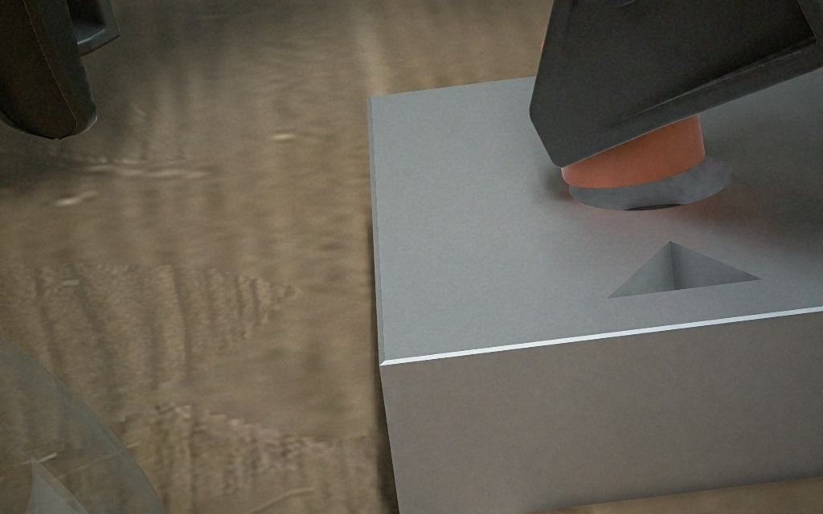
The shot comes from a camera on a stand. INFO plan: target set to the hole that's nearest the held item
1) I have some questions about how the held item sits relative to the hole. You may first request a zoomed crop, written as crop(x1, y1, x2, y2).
crop(443, 80, 823, 460)
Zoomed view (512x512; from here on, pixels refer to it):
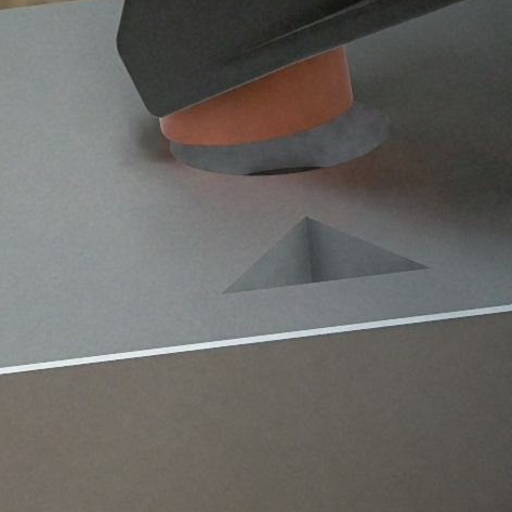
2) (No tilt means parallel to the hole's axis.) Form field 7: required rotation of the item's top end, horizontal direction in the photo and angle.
Right, 4°
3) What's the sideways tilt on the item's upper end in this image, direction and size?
Left, 4°
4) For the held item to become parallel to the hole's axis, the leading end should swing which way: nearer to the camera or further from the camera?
further
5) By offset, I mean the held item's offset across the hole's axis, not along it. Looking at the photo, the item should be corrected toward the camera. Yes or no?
Yes
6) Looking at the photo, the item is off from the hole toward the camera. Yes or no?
No
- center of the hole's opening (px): (280, 135)
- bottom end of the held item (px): (257, 115)
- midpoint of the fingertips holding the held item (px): (181, 48)
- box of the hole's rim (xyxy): [169, 96, 391, 175]
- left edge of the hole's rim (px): (169, 146)
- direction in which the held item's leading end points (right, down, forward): [0.18, 0.94, 0.28]
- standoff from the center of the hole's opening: 2.8 mm
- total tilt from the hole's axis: 6 deg
